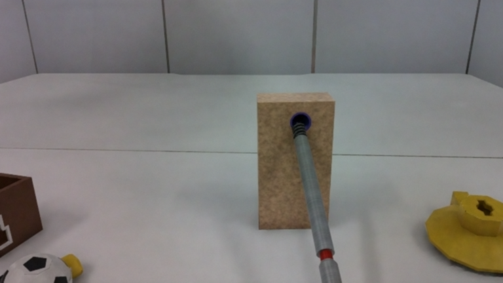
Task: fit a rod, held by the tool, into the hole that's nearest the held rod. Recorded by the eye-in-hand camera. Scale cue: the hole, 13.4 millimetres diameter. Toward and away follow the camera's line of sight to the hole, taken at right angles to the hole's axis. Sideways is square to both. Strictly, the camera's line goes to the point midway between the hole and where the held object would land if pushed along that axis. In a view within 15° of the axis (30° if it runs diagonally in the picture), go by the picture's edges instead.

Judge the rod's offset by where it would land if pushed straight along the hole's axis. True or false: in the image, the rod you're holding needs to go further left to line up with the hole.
False
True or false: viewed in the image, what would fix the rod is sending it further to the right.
True
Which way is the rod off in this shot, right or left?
It's off to the left.
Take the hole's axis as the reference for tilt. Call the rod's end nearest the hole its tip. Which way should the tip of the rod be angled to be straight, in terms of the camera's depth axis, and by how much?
Away from the camera, 22°
